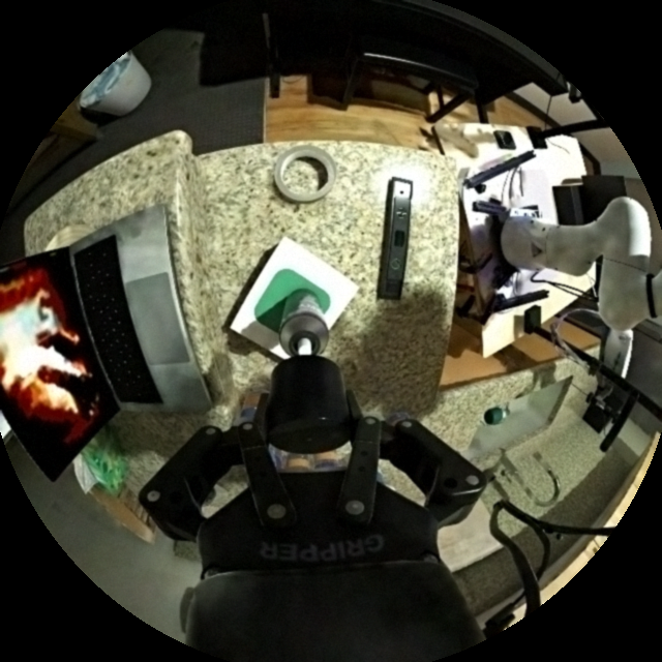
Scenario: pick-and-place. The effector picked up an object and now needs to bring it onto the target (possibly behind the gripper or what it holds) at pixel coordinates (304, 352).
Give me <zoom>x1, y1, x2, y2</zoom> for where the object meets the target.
<zoom>250, 340, 360, 450</zoom>
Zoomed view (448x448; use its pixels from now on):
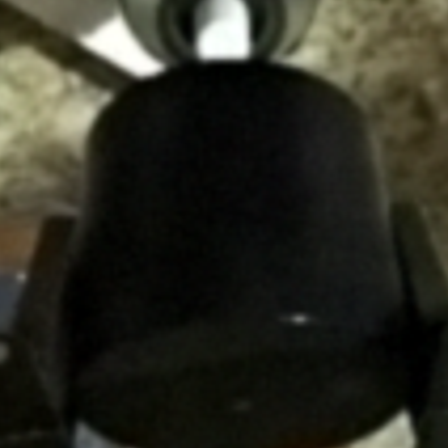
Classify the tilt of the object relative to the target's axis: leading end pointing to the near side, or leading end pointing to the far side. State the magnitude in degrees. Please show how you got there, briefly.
Leading end at [230, 161]
30 mm back along its center line: [236, 308]
If it were straight, that would be at [237, 270]
The difference has a component of 43.5 px to the far side
At about 4.91 px/mm, that's 43.5 / 4.91 = 8.9 mm
Its tail end leans asin(8.9 / 30) = 17° that way, so its leading end points to the near side
=> near side, 17 deg
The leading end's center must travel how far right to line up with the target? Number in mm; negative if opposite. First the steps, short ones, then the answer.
Leading end at [230, 161], target at [222, 47]
Gap along the axis ≈ 44.4 mm
Pushed straight on, it lands at [224, 48]
Its miss has a component of 2.2 px right
Scale that way ≈ 4.64 px/mm
Offset = 2.2 / 4.64 = 0.5 mm
=> -0.5
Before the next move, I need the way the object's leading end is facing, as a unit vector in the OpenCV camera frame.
[-0.09, -0.63, 0.77]
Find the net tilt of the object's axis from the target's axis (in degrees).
17 deg
